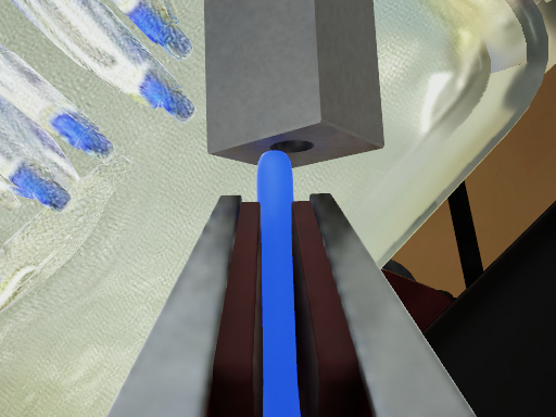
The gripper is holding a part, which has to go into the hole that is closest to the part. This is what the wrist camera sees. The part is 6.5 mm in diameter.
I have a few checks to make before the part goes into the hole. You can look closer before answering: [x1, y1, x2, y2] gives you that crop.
[110, 110, 350, 350]
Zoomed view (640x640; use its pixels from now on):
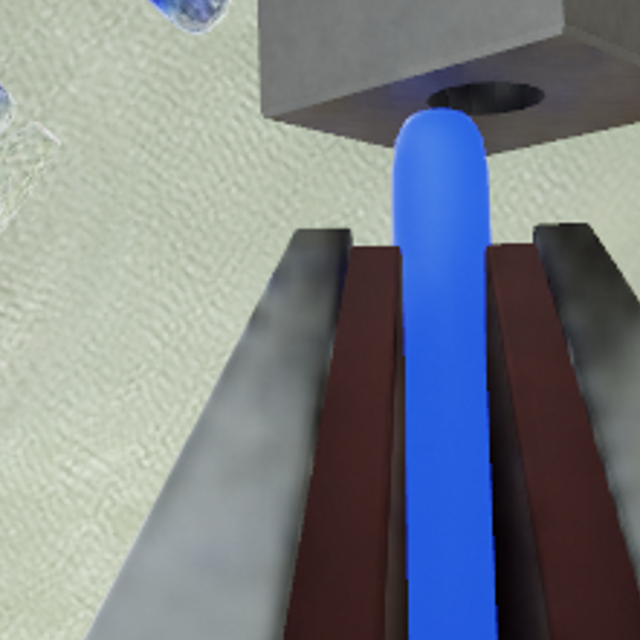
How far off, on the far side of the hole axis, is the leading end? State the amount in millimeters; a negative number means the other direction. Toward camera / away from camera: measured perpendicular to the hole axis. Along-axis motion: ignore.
-3.6
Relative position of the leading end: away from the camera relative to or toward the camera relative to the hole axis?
toward
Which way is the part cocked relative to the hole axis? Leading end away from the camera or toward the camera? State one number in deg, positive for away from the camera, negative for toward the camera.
15
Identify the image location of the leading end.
(438, 120)
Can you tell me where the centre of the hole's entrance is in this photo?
(485, 99)
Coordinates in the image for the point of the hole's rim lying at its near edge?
(486, 81)
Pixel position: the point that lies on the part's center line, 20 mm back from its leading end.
(445, 401)
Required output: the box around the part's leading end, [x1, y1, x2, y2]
[396, 98, 480, 140]
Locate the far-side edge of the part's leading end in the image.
(440, 140)
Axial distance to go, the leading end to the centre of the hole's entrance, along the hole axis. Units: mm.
2.3 mm
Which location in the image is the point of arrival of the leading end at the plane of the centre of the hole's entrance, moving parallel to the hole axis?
(437, 87)
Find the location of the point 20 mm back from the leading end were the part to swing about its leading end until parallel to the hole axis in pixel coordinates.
(451, 414)
